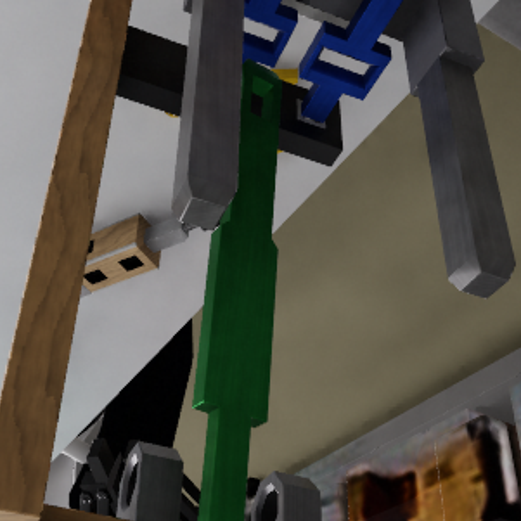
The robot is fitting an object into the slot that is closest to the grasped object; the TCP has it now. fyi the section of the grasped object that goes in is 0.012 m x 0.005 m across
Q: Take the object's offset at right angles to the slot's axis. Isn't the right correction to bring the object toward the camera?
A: No
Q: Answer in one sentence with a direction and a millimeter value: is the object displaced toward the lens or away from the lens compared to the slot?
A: It is displaced 1.9 mm toward the lens.
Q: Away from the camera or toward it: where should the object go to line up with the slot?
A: Away from it
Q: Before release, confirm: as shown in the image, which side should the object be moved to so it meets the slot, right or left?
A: Left
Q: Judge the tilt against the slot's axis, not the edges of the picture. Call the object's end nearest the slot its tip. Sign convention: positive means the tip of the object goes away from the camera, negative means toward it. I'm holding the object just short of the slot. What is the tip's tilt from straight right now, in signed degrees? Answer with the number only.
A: -6
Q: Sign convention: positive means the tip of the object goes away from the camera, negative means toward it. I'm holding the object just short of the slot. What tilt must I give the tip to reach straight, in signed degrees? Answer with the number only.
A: 6
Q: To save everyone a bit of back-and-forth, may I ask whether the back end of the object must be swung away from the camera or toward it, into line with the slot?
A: Toward
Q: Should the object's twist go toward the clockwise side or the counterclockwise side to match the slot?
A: counterclockwise
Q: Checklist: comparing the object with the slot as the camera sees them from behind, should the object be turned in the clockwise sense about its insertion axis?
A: No
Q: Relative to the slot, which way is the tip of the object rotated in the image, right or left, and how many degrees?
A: Right, 3 degrees
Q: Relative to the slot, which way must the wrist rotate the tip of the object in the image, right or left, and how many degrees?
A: Left, 3 degrees
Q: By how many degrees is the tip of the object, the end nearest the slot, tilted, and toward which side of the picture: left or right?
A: 3° to the right
